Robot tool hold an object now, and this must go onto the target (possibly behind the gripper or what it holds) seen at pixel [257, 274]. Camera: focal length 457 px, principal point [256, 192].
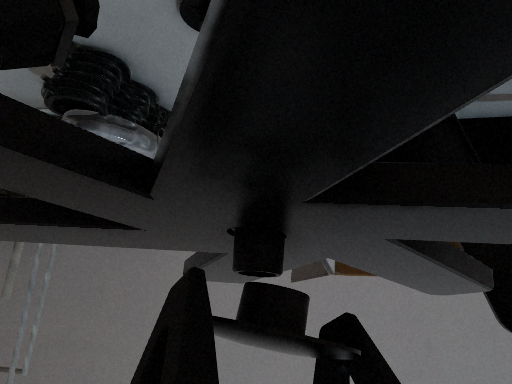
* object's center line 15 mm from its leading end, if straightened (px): [273, 344]
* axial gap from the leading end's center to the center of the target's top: 4.4 mm
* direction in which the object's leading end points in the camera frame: [0.21, -0.92, 0.32]
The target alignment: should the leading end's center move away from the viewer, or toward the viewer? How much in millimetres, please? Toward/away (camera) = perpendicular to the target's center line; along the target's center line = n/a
Unclear from this view: somewhere between 5.0 mm toward and 5.0 mm away. A closer look or another angle would help.
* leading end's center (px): [277, 289]
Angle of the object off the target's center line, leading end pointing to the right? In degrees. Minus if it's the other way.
8
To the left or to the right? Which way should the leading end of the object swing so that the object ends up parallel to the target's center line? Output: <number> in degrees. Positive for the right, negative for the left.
-8
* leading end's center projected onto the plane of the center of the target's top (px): [278, 274]
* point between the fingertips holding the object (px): [268, 300]
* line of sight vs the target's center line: 83 degrees
